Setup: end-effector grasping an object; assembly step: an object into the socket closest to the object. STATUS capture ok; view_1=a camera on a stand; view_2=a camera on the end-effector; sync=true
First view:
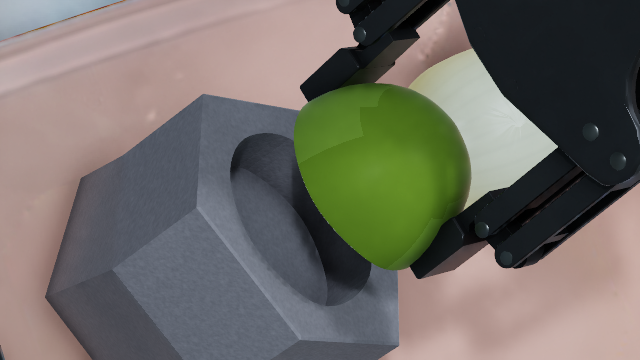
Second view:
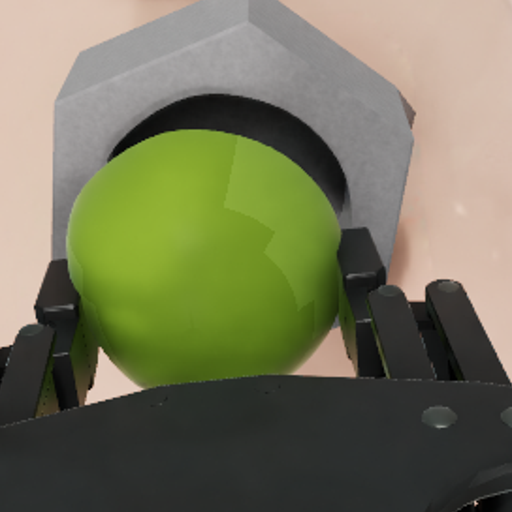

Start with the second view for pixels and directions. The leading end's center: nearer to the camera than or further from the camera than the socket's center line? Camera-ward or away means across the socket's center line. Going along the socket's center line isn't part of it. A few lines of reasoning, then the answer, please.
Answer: The second view: leading end at x=207, y=260, socket at x=227, y=214
The first view: leading end at x=366, y=184, socket at x=303, y=219
Let g be the gap along the axis, d the offset away from the second view's camera, and s the offset to the right in the second view
s ≈ -3.2 mm
In the second view it looks 9.2 mm out along the axis: 0.46 g + 0.89 d + 0.01 s = 9.2
In the first view it looks 19.1 mm out along the axis: 0.86 g + 0.47 d + 0.21 s = 19.1
Solving: g = 24.1 mm, d = -2.1 mm
=> Nearer

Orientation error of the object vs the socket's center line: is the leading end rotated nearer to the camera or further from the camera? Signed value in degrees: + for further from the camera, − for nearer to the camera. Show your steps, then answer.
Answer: Leading end at x=207, y=260
20 mm back along its center line: x=202, y=314
If it were straight, that would be at x=202, y=316
The difference has a component of 2.0 px nearer to the camera
At about 4.69 px/mm, that's 2.0 / 4.69 = 0.4 mm
Its rear end leans asin(0.4 / 20) = 1° that way, so its leading end points further from the camera
=> 1
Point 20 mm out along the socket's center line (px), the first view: x=355, y=182
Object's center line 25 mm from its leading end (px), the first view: x=432, y=136
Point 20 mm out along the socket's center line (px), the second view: x=224, y=260
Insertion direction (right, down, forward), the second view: [-0.03, -0.45, 0.89]
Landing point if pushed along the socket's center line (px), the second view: x=213, y=204
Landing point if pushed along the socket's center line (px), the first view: x=302, y=228
